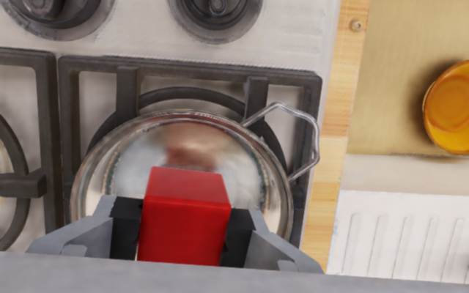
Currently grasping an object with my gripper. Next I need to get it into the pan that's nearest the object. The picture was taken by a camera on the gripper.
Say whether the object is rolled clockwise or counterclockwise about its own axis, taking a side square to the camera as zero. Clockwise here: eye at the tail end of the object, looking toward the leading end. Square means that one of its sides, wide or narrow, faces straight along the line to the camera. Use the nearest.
clockwise

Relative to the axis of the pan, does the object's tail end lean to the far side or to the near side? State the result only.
far side

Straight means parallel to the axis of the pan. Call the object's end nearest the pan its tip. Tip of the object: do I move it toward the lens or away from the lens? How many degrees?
Away from the lens, 3°

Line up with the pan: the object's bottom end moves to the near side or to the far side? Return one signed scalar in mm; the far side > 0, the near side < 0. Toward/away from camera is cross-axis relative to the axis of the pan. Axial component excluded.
10.8

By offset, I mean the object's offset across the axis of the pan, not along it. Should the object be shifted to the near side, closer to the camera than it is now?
No

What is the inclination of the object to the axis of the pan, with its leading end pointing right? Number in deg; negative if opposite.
-5

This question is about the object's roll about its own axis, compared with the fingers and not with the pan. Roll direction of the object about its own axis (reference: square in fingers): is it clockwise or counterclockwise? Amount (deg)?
0°

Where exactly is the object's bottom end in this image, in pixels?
(182, 200)

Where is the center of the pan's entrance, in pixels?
(184, 219)

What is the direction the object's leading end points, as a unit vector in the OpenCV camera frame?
[-0.14, -0.32, 0.94]

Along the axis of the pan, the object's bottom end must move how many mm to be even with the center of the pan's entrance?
4.7 mm

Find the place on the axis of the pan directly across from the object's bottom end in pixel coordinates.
(183, 224)
